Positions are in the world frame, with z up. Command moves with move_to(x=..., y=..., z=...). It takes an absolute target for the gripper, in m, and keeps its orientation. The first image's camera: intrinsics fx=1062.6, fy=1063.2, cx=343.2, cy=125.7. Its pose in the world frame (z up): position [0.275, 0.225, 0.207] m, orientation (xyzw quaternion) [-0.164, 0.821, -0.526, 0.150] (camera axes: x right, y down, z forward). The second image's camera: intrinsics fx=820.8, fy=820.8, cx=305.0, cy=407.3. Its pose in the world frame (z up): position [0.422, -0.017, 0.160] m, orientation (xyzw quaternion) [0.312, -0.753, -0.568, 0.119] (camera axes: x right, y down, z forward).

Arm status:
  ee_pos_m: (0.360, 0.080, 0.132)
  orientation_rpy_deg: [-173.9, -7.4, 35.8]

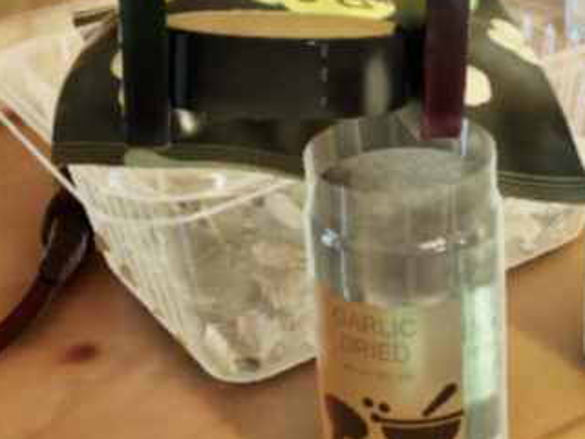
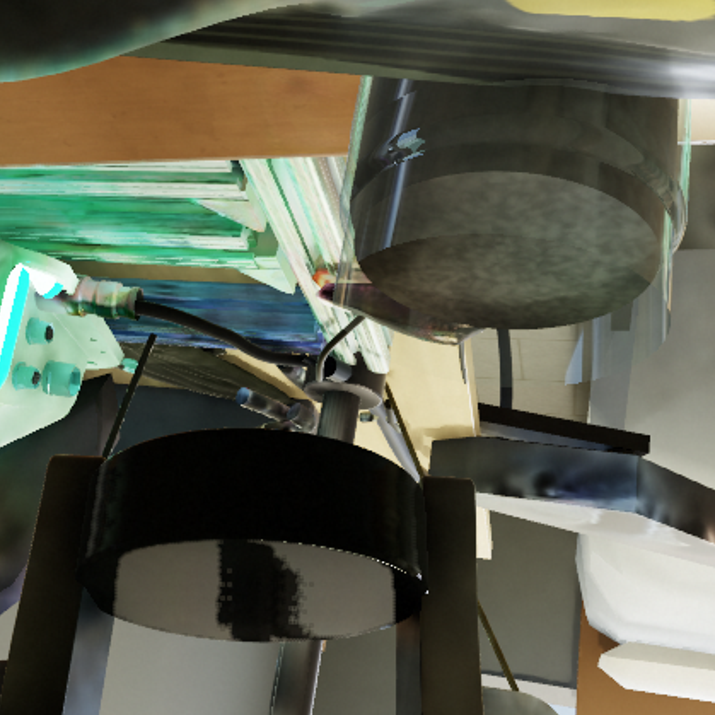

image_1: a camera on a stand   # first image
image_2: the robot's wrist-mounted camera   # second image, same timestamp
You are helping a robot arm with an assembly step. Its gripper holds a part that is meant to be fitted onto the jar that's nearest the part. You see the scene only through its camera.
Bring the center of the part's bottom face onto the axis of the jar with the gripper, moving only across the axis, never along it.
move_to(x=0.352, y=0.050, z=0.132)
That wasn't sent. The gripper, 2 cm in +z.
move_to(x=0.360, y=0.080, z=0.152)
